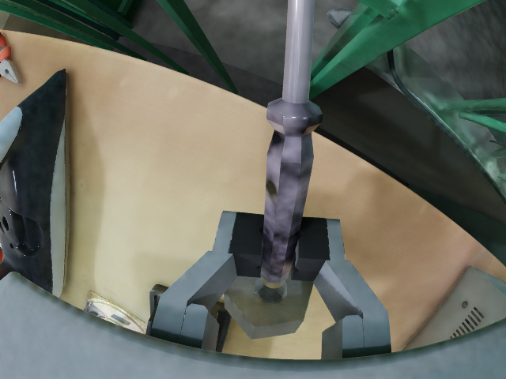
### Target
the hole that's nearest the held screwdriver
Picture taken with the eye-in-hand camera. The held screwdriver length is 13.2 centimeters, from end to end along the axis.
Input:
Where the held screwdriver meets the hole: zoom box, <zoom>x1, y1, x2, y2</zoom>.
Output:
<zoom>230, 210, 360, 340</zoom>
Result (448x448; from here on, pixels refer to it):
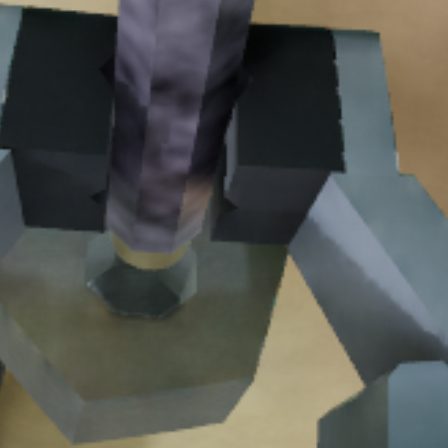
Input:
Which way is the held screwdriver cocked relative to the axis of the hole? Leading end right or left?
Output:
right
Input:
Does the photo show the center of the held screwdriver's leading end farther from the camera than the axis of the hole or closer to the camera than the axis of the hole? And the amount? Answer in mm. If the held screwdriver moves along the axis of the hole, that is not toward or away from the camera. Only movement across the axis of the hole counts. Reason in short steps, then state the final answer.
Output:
Leading end at [150, 237], hole at [141, 267]
Gap along the axis ≈ 8.7 mm
Pushed straight in, it lands at [140, 271]
Its miss has a component of 4.3 px closer to the camera
Scale that way ≈ 6.24 px/mm
Offset = 4.3 / 6.24 = 0.7 mm
Final answer: 0.7 mm closer
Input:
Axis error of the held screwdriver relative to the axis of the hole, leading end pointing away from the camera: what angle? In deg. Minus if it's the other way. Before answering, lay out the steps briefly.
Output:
If it were straight, the held screwdriver would be seen about 34° from end-on
It's seen about 29° from end-on
Its rear end leans 34 - 29 = 5° closer to the camera, so its leading end points farther from the camera
Final answer: 5
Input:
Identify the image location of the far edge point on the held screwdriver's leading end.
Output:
[159, 205]
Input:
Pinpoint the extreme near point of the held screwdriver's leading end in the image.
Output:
[140, 271]
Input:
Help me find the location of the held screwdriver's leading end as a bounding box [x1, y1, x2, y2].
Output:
[110, 204, 189, 272]
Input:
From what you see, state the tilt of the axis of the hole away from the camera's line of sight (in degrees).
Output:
31
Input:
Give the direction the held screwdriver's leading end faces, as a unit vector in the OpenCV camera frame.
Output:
[0.00, 0.78, 0.63]
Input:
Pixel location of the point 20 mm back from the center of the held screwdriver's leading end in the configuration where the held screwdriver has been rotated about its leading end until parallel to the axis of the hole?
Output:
[177, 138]
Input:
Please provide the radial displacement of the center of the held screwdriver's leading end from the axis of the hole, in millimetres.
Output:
0.7
